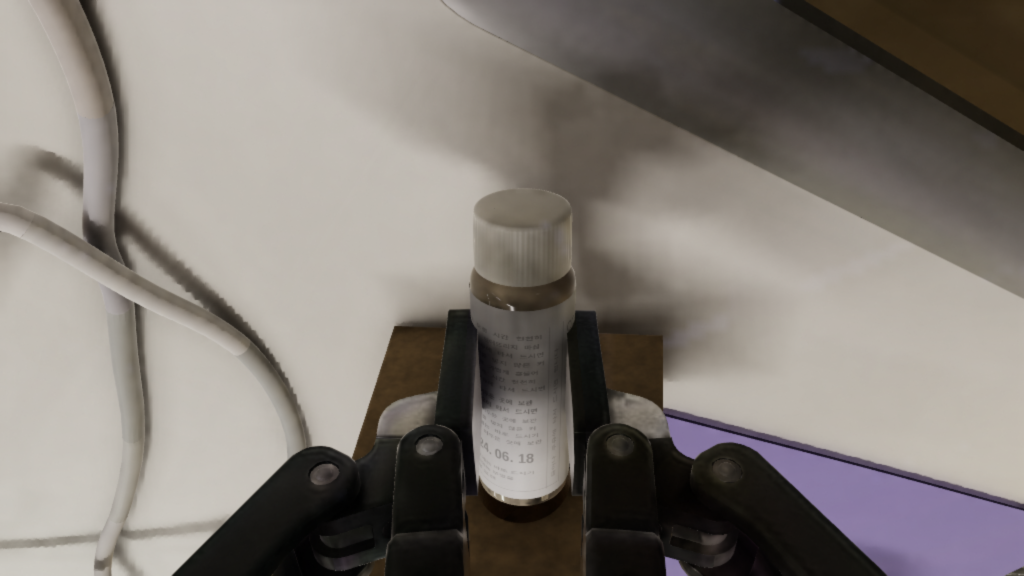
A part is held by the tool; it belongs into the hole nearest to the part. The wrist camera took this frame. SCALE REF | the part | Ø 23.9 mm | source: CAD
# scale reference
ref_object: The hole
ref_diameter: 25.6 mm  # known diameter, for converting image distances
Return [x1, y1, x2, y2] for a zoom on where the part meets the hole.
[210, 46, 740, 576]
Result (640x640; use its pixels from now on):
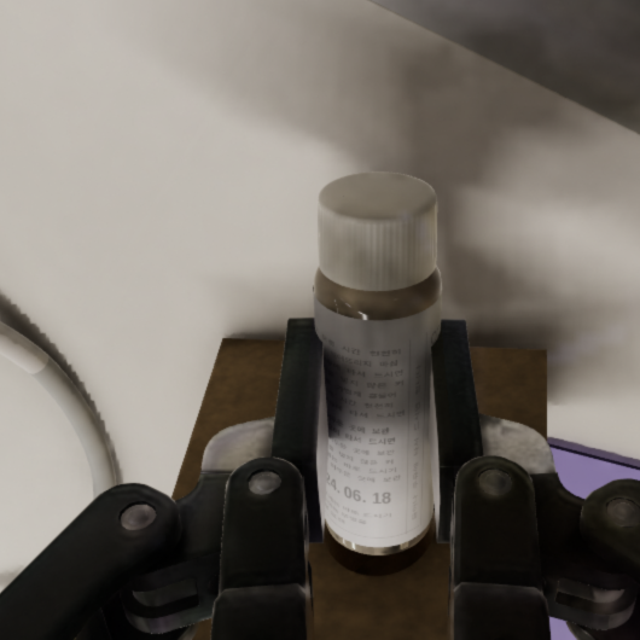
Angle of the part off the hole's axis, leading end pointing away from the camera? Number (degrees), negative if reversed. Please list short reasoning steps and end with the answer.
If it were straight, the part would be seen about 30° from end-on
It's seen about 45° from end-on
Its back end leans 45 - 30 = 15° further from the camera, so its leading end points nearer to the camera
Answer: -15
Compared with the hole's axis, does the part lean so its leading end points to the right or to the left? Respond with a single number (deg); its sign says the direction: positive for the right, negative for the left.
-7
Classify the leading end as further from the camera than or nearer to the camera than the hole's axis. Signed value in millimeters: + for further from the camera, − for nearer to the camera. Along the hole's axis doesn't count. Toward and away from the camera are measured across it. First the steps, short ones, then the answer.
Leading end at [378, 518], hole at [378, 522]
Gap along the axis ≈ 5.0 mm
Pushed straight in, it lands at [380, 529]
Its miss has a component of 7.6 px nearer to the camera
Scale that way ≈ 4.0 px/mm
Offset = 7.6 / 4.0 = 1.9 mm
Answer: -1.9
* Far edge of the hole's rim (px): [369, 474]
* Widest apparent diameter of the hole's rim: 114 px
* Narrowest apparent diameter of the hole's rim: 101 px
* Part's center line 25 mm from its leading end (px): [377, 429]
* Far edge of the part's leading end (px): [369, 482]
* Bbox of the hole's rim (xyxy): [321, 473, 435, 575]
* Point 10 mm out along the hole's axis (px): [374, 499]
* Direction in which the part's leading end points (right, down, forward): [0.01, 0.86, 0.51]
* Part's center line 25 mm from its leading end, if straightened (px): [366, 454]
